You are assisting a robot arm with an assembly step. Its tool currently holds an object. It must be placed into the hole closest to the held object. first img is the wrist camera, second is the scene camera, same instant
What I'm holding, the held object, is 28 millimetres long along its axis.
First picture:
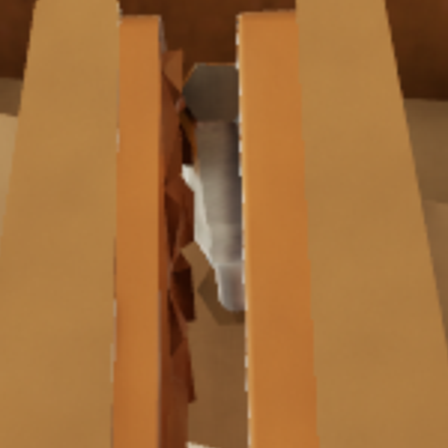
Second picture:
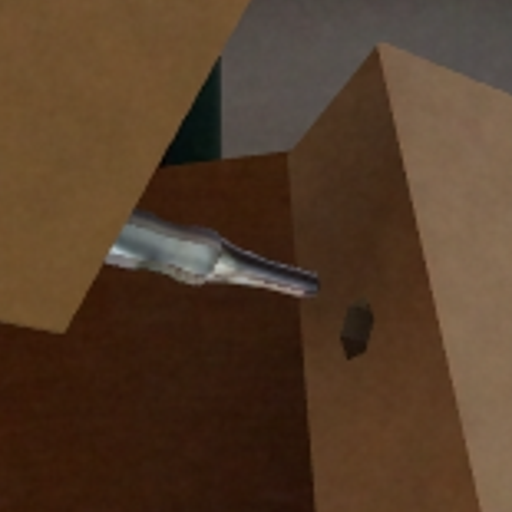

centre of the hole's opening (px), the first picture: (238, 288)
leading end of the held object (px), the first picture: (236, 298)
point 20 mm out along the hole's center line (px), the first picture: (205, 165)
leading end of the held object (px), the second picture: (315, 287)
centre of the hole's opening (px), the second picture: (356, 328)
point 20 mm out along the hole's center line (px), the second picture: (150, 282)
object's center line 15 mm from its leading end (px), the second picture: (153, 244)
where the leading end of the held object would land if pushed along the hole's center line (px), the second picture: (371, 300)
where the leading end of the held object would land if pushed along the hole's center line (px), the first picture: (244, 330)
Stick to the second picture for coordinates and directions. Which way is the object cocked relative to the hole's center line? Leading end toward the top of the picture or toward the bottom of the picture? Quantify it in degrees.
down, 1°
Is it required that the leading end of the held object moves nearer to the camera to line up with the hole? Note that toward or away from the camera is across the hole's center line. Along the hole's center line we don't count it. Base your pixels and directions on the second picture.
no
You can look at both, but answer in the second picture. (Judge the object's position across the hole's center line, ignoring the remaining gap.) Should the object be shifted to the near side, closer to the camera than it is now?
No
